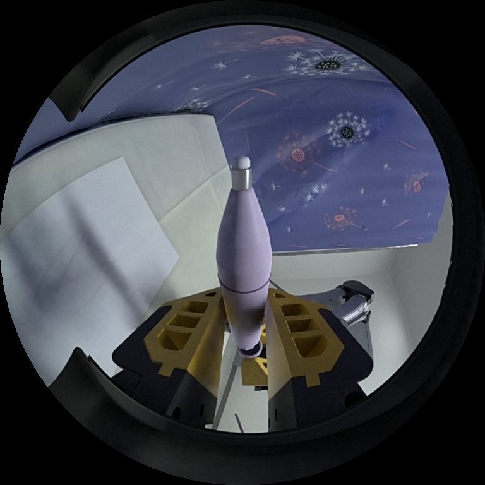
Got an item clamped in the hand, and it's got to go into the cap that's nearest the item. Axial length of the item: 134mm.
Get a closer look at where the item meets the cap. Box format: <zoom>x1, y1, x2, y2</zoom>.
<zoom>200, 290, 300, 390</zoom>
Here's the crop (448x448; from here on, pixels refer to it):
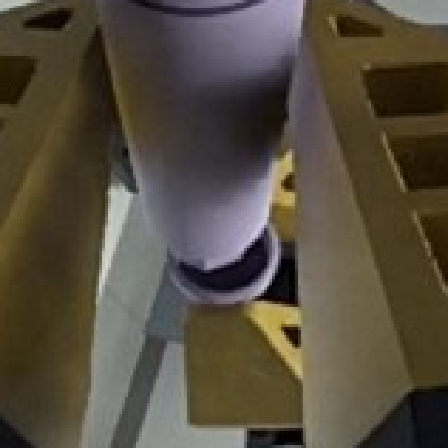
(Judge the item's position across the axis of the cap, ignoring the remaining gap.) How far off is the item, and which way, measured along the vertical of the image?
3 mm toward the top
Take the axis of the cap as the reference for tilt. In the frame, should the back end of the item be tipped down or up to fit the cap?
down
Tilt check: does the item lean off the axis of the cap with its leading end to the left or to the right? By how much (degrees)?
0.2° left
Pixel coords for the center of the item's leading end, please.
(207, 229)
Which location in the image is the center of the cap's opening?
(222, 248)
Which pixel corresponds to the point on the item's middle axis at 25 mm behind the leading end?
(205, 182)
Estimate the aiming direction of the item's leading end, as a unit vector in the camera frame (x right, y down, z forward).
[0.03, 0.79, 0.61]
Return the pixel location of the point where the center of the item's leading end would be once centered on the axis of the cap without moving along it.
(222, 244)
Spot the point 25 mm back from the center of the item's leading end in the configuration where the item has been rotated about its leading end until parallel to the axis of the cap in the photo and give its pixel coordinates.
(205, 194)
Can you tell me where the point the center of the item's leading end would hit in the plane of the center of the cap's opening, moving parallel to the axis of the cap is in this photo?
(207, 233)
